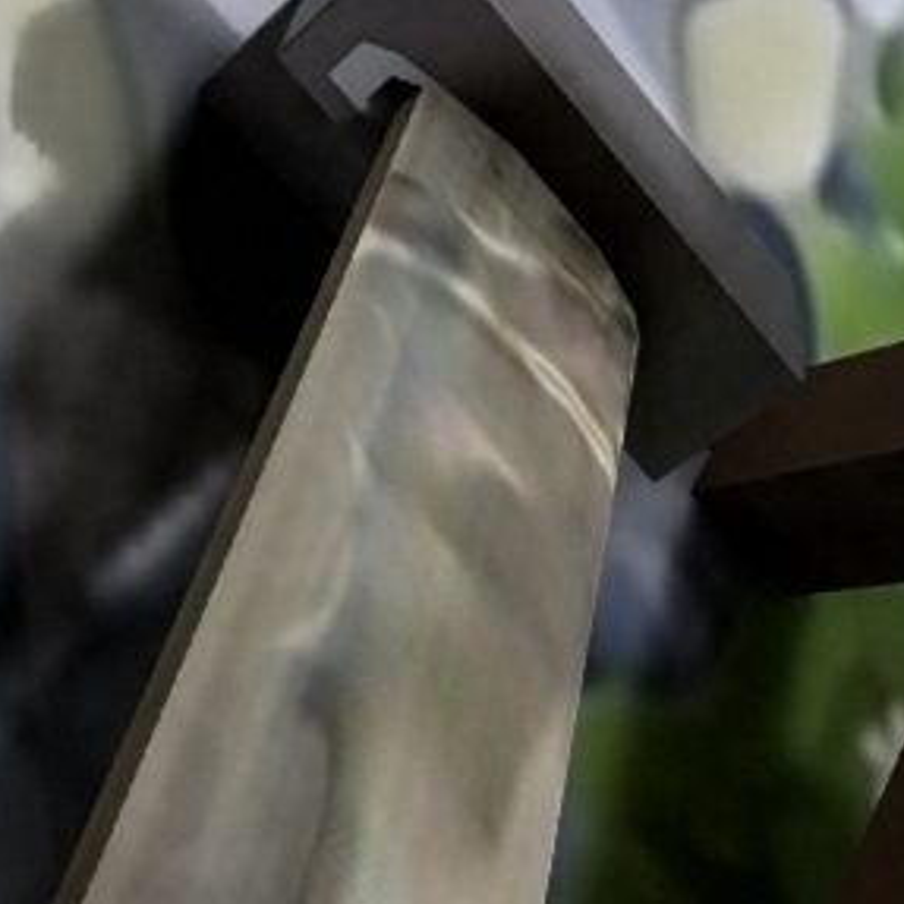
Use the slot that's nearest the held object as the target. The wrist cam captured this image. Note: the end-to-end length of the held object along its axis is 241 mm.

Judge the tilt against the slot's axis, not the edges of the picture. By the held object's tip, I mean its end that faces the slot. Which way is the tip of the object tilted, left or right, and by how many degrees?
Right, 3 degrees
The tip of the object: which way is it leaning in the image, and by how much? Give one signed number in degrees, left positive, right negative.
-3°
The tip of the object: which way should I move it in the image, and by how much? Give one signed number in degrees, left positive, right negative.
3°
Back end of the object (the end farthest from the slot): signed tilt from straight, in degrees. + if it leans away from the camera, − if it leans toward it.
3°
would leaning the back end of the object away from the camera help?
no
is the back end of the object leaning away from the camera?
yes
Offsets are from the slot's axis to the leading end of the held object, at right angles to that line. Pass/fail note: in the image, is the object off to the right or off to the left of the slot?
Off to the right
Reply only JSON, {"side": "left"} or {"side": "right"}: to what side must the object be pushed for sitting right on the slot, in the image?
{"side": "left"}
